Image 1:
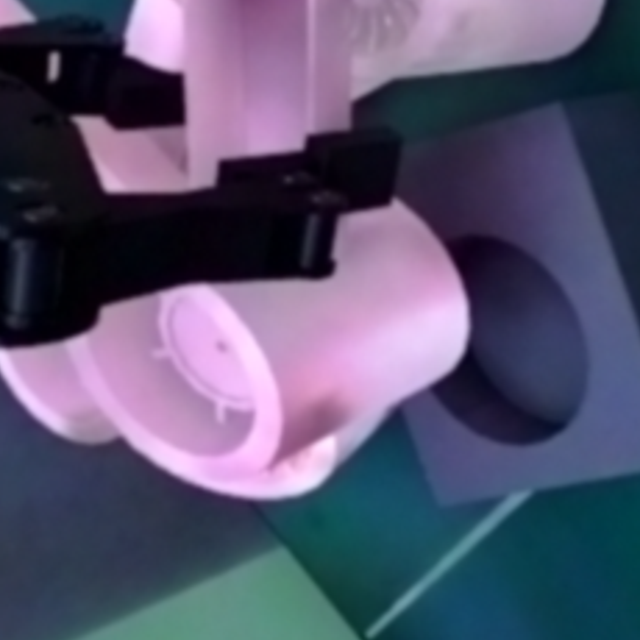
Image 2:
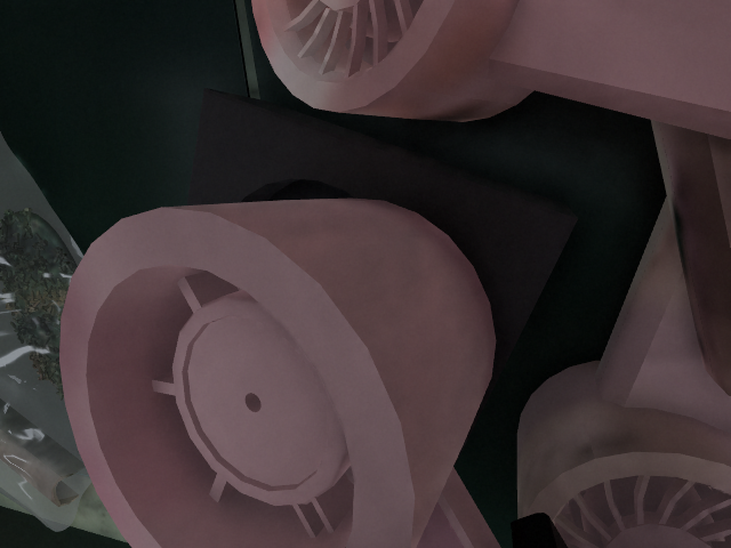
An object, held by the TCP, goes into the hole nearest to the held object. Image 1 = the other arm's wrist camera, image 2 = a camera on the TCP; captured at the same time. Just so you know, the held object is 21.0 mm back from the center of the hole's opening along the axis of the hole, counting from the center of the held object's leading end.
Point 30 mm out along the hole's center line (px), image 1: (391, 379)
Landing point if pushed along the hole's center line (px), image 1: (447, 263)
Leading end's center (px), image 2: (361, 330)
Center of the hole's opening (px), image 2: (303, 288)
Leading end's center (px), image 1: (372, 284)
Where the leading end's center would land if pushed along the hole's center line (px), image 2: (388, 301)
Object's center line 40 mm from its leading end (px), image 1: (207, 352)
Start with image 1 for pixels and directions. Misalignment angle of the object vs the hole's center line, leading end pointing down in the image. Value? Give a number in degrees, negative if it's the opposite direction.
-7
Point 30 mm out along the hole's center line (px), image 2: (242, 325)
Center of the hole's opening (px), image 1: (496, 342)
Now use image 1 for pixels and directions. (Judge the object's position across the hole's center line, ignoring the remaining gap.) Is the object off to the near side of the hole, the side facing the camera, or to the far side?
far
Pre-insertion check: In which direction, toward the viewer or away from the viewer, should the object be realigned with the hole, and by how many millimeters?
Toward the viewer, 5.7 mm
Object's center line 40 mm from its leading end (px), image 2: (239, 411)
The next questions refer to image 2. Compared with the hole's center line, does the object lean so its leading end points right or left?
Right
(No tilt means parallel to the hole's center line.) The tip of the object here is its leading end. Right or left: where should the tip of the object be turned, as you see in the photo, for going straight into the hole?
left
